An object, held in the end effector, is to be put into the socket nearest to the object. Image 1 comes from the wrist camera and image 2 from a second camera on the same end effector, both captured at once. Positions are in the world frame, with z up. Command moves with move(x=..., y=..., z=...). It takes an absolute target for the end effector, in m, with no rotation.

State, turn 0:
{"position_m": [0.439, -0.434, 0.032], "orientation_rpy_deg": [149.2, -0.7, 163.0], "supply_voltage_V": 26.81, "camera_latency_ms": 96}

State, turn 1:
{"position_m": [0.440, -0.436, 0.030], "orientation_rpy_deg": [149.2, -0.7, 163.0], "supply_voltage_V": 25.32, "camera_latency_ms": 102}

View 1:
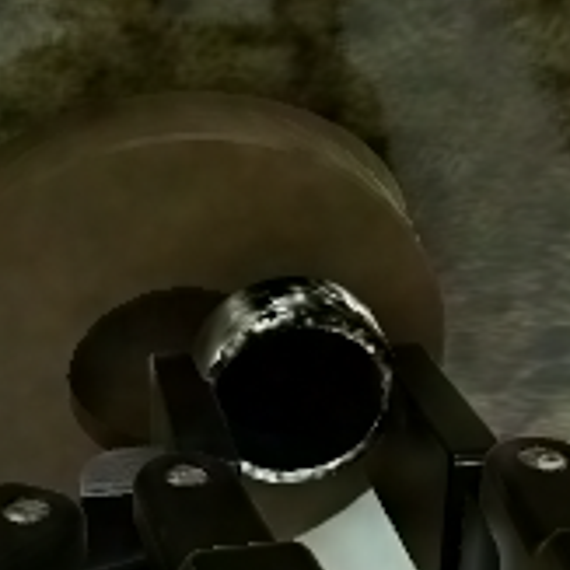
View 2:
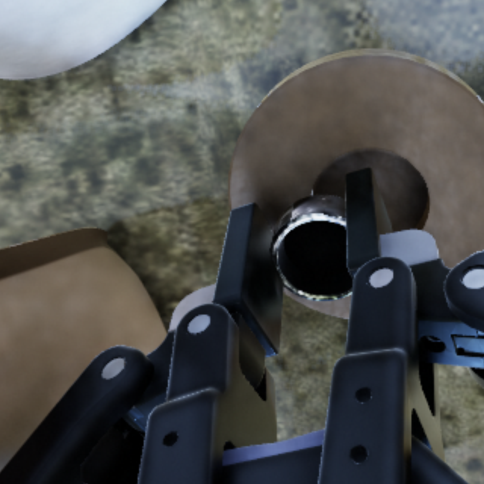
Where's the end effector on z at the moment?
0.030
